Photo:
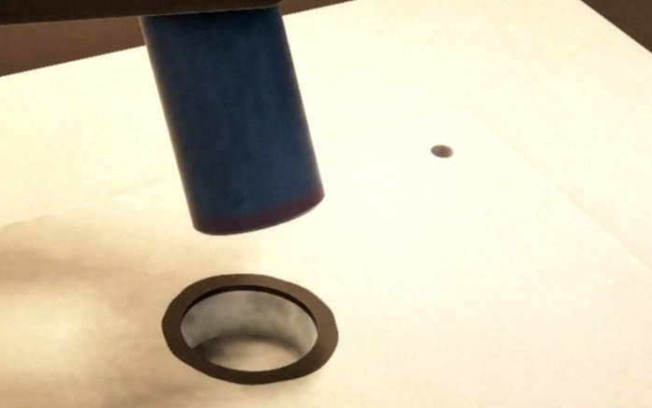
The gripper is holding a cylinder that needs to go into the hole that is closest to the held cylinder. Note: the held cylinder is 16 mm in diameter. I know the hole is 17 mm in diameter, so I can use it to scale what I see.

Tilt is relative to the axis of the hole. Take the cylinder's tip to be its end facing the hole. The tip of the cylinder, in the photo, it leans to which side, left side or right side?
right

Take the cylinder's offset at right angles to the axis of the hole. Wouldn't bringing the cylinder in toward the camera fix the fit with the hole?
No

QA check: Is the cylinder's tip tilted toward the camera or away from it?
The tip is tilted 20° toward the camera.

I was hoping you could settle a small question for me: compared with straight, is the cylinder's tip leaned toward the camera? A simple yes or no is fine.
Yes

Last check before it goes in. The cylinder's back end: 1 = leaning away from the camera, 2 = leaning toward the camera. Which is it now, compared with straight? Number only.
1
